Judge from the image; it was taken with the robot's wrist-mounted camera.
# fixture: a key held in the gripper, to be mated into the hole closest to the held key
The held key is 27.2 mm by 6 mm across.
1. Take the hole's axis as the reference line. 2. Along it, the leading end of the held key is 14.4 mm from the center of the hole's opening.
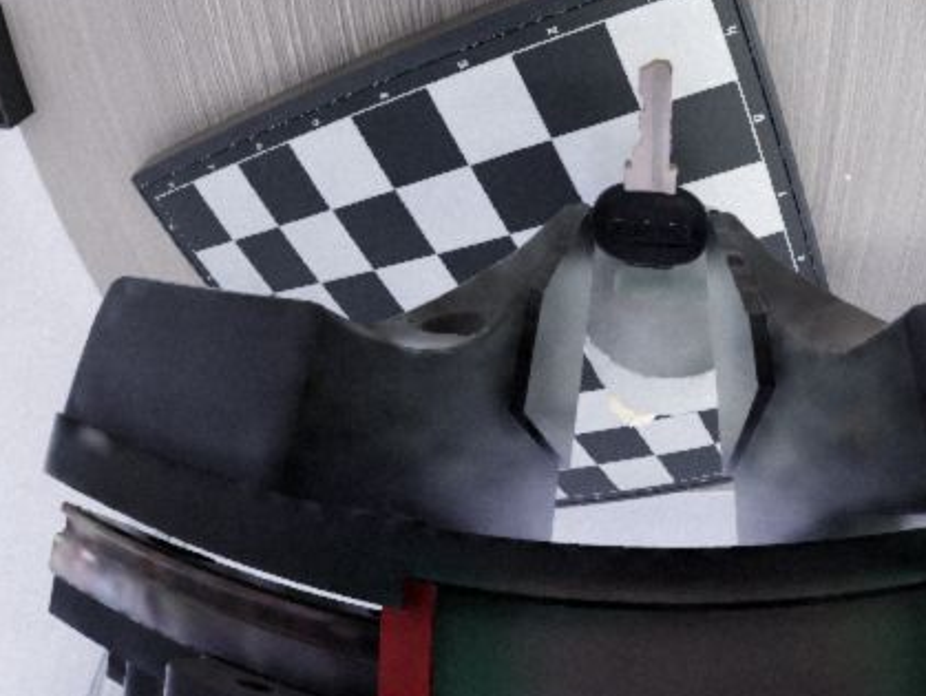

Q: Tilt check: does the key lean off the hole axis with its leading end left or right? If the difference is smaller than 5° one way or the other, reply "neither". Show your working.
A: Leading end at (649, 259)
50 mm back along its center line: (651, 117)
If it were straight, that would be at (647, 143)
The difference has a component of 2.3 px right
At about 5.43 px/mm, that's 2.3 / 5.43 = 0.4 mm
Its rear end leans asin(0.4 / 50) = 0° that way
Answer: neither
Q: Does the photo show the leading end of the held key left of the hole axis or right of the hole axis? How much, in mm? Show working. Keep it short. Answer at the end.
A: Leading end at (649, 259), hole at (671, 283)
Gap along the axis ≈ 14.4 mm
Pushed straight in, it lands at (649, 282)
Its miss has a component of 21.6 px left
Scale that way ≈ 3.75 px/mm
Offset = 21.6 / 3.75 = 5.8 mm
Answer: left, 5.8 mm
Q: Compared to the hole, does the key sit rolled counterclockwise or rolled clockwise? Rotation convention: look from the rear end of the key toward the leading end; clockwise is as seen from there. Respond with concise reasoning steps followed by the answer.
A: Across its leading end, its midline runs from (615, 256) to (683, 262)
Matched to the hole, that would run from (615, 258) to (683, 260)
So it's rolled about 5° clockwise
Answer: clockwise
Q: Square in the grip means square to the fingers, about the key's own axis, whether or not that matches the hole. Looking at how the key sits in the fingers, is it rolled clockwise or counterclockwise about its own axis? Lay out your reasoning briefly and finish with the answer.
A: Across its leading end, its midline runs from (615, 256) to (683, 262)
Square in the fingers, that would run from (615, 259) to (683, 260)
So it's rolled about 5° clockwise
Answer: clockwise
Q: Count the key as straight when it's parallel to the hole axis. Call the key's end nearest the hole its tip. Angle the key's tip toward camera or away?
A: away
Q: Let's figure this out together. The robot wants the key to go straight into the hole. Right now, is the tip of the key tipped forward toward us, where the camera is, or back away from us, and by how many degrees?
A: Forward toward us, 7 degrees.
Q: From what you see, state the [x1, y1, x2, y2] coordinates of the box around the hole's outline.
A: [613, 266, 729, 300]
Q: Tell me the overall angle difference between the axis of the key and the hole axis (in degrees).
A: 7°
